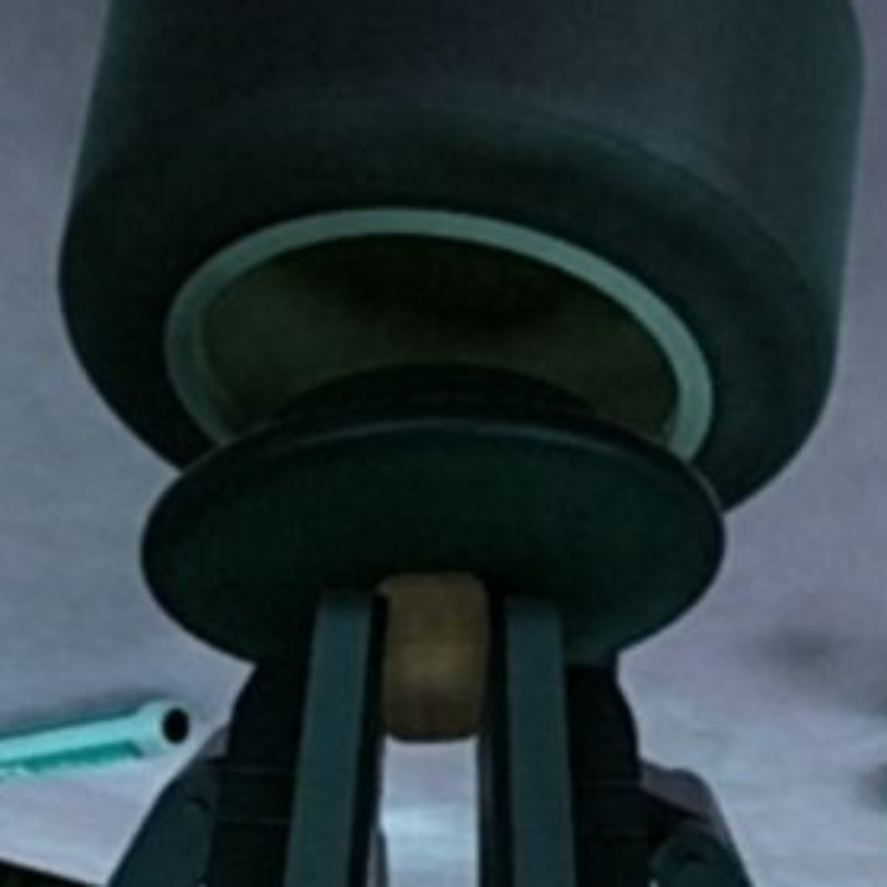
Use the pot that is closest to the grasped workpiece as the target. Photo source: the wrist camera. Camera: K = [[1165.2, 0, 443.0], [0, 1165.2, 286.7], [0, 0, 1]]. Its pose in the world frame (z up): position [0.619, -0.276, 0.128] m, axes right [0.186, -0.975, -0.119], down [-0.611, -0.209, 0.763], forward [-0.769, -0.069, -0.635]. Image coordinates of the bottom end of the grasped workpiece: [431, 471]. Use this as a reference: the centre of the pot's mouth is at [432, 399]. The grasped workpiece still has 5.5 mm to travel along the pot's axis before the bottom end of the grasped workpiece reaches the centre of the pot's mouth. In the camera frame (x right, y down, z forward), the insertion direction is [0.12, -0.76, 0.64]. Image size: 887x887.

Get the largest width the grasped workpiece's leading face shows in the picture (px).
376 px

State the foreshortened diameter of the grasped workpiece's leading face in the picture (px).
198 px

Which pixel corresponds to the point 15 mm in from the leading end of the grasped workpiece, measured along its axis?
[435, 596]

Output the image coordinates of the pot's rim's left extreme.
[191, 363]

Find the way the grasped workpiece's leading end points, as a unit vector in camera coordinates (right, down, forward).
[-0.03, -0.77, 0.64]

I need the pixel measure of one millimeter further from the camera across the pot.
5.1

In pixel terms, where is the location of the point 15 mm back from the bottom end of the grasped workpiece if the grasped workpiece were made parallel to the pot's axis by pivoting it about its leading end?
[413, 595]

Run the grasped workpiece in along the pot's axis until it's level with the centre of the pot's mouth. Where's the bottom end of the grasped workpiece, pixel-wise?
[437, 430]

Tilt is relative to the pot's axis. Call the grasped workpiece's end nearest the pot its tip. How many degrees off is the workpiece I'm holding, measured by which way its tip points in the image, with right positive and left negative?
-9°

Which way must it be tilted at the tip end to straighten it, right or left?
right

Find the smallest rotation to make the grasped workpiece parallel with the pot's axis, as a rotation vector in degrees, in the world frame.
[-9, -2, 0]

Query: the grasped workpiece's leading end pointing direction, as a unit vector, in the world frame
[-0.03, 0.15, -0.99]

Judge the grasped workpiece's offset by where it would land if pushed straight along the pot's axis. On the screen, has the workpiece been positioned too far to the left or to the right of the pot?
It has been positioned too far to the right.

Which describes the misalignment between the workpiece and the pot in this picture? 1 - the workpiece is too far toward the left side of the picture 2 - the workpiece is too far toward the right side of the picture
2

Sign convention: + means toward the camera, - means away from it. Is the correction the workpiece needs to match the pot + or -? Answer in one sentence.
The correction is +.

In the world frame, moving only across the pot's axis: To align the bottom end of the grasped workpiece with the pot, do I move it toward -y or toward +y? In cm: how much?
+y, 0.2 cm

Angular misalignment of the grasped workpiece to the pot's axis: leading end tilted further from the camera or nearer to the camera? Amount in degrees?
further, 1°

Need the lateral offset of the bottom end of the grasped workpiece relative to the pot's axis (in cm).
0.6 cm
